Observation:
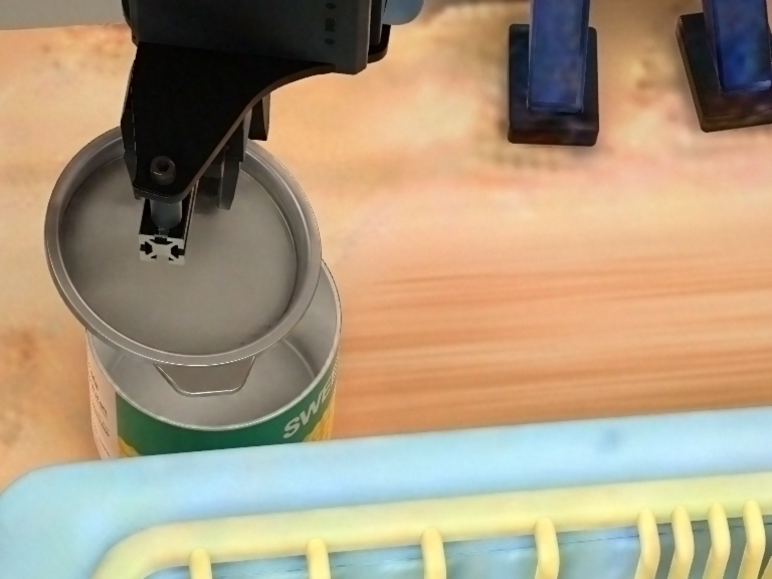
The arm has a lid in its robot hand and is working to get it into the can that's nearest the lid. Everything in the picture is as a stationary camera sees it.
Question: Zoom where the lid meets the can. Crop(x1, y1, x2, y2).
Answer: crop(0, 50, 480, 530)
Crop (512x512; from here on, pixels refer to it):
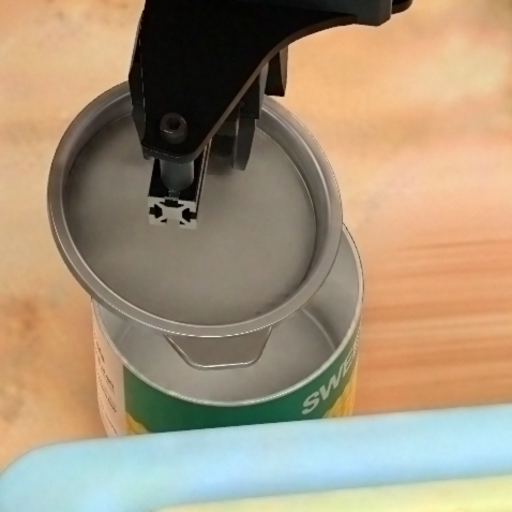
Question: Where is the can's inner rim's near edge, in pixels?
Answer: [228, 401]
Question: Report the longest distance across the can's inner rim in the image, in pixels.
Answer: 263
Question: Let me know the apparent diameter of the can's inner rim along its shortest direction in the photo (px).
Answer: 230
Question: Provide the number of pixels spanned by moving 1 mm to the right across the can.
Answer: 4.6
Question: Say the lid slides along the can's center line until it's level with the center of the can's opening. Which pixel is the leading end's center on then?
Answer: [190, 307]
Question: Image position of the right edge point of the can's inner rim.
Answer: [358, 282]
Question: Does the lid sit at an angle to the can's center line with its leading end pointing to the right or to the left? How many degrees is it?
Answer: 11 degrees left
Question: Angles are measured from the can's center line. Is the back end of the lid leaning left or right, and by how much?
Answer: Right, 11°
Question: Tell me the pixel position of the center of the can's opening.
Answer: [227, 282]
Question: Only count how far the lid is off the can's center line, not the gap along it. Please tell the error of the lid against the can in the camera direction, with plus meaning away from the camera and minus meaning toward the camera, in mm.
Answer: -6.2 mm
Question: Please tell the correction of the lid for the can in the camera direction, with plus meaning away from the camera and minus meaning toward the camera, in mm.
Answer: +6.2 mm
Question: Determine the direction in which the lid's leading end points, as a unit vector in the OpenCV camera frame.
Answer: [-0.25, 0.45, 0.86]
